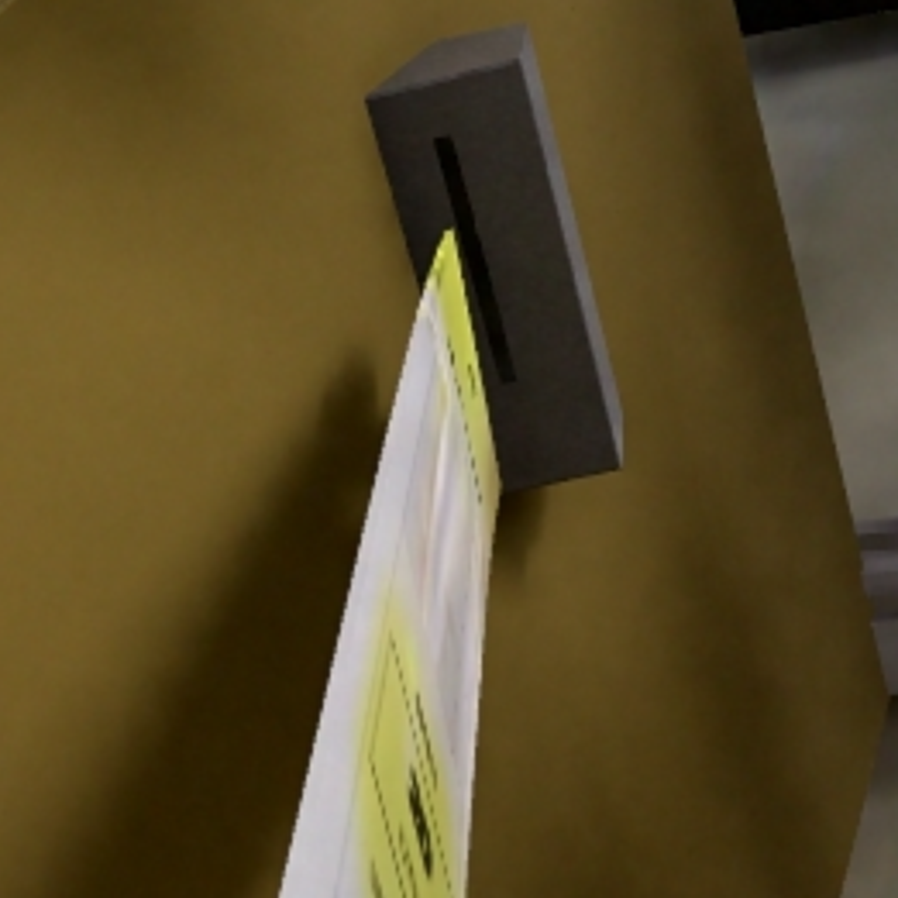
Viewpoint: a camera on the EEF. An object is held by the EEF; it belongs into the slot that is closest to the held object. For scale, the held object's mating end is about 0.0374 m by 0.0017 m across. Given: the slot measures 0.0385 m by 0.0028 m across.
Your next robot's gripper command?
Swing the object's back end 6.7 deg further from the camera, pivoting on its leading end. Twist it 4.1 deg anticlockwise, as seen from its back end. Shift the object 2.0 mm to the left and 7.1 mm nearer to the camera. Then guide it straight in.
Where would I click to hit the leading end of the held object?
(473, 362)
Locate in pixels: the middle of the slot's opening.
(476, 263)
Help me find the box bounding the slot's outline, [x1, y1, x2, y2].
[433, 134, 517, 384]
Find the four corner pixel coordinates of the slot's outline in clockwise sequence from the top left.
(433, 139), (451, 134), (517, 380), (500, 384)
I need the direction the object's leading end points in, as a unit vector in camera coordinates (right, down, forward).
[-0.01, -0.43, 0.90]
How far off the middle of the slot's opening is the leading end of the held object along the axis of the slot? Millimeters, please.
21.1 mm
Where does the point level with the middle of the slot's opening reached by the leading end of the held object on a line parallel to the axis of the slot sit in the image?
(482, 311)
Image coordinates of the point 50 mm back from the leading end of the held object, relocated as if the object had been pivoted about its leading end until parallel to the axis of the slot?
(449, 510)
